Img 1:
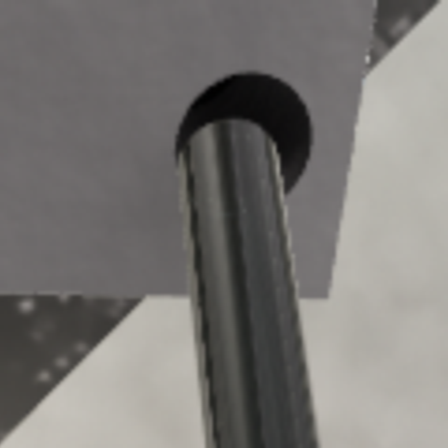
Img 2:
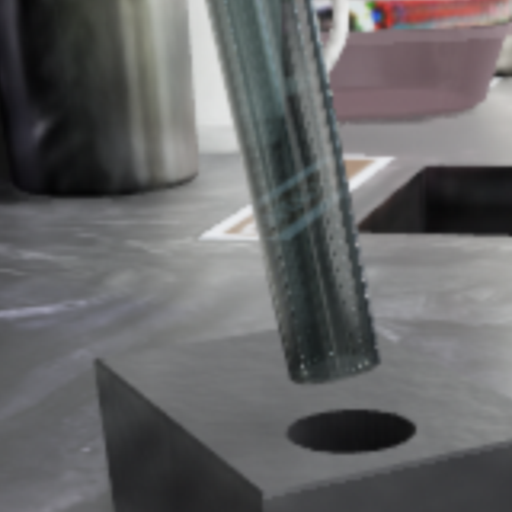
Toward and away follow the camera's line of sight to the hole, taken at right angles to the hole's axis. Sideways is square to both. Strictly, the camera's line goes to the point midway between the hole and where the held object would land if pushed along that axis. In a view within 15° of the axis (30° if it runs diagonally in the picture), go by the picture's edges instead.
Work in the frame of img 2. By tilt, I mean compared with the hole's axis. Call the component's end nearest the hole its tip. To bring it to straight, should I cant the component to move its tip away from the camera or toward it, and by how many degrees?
Tip away from the camera, 2°
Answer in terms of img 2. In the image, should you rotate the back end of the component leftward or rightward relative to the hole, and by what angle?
Rightward, 10°
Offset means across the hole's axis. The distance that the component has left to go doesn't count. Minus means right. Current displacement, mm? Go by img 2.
1.4 mm
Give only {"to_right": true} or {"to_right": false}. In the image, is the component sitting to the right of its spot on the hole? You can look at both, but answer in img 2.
{"to_right": false}
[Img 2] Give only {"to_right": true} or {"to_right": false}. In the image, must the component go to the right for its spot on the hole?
{"to_right": true}
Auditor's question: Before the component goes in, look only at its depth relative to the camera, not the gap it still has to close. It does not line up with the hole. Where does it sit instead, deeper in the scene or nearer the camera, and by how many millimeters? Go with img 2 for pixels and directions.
Deeper in the scene, 2.4 mm
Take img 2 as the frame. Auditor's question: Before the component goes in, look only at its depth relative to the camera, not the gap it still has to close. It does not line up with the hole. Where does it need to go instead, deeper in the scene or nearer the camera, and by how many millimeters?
Nearer the camera, 2.4 mm
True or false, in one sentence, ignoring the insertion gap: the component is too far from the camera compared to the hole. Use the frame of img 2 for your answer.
True, it is too far from the camera.
